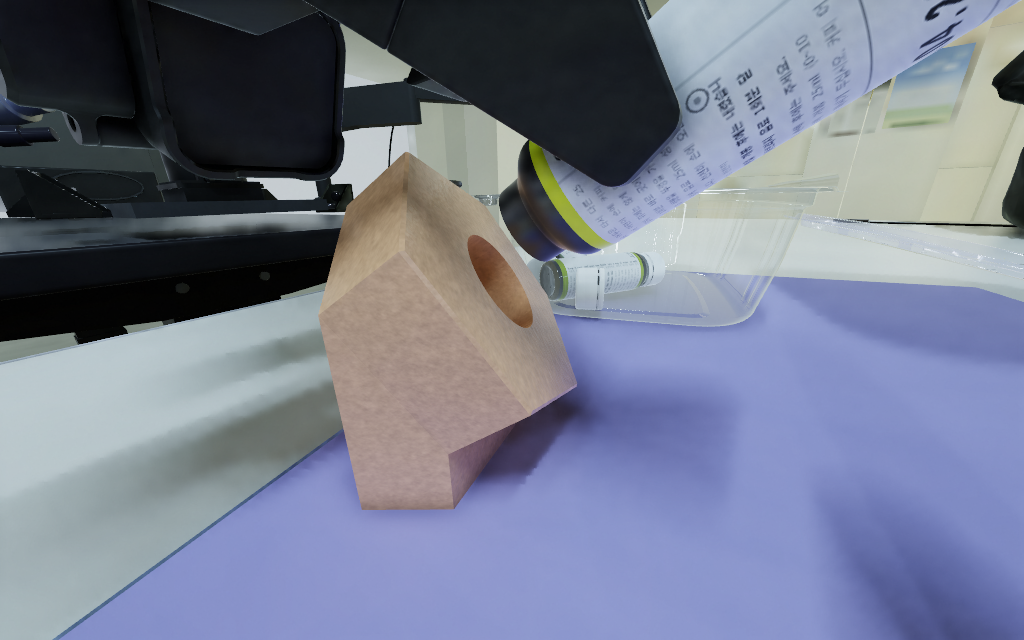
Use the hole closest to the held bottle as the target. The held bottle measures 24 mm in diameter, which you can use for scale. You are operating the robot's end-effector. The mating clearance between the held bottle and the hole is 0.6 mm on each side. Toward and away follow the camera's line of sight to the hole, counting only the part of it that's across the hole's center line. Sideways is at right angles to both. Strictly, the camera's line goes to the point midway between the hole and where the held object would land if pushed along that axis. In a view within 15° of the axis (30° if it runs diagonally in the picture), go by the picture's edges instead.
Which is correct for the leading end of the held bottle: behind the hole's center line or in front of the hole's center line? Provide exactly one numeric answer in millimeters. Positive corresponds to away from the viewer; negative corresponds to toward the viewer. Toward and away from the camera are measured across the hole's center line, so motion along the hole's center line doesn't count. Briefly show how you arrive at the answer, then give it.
Leading end at (528, 225), hole at (502, 280)
Gap along the axis ≈ 13.3 mm
Pushed straight in, it lands at (476, 261)
Its miss has a component of 11.4 px toward the viewer
Scale that way ≈ 1.44 px/mm
Offset = 11.4 / 1.44 = 7.9 mm
Final answer: -7.9
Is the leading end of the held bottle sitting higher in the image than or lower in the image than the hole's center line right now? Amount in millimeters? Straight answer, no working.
higher, 6.7 mm
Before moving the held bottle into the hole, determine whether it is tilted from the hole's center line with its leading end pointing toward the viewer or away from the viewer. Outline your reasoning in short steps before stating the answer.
If it were straight, the held bottle would be seen about 81° from end-on
It's seen about 65° from end-on
Its tail end leans 81 - 65 = 16° toward the viewer, so its leading end points away from the viewer
Final answer: away
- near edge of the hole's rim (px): (488, 293)
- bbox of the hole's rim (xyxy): [467, 234, 532, 328]
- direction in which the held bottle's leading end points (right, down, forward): [-0.71, 0.40, 0.58]
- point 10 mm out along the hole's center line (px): (538, 257)
